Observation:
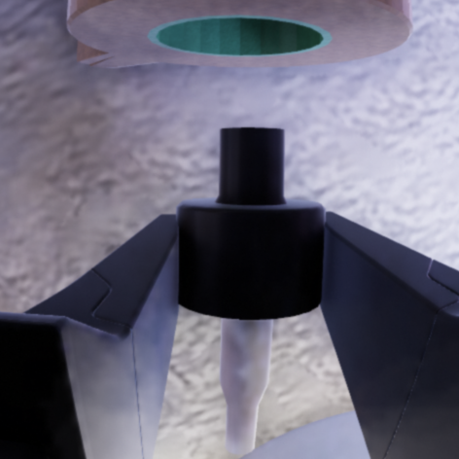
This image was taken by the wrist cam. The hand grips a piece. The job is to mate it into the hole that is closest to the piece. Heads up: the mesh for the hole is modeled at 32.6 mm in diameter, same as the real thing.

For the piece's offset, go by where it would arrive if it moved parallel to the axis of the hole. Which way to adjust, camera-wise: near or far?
Near.
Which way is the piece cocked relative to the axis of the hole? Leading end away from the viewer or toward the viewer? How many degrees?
away, 1°
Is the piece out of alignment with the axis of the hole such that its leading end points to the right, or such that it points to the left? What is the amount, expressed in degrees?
left, 1°
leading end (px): [252, 129]
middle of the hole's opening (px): [239, 39]
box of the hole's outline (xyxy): [156, 18, 323, 55]
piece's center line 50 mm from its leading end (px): [244, 362]
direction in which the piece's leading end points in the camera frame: [0.02, -1.00, 0.05]
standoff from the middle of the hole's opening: 17 mm
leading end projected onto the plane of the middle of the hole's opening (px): [253, 47]
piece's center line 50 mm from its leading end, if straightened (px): [242, 360]
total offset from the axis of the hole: 8 mm
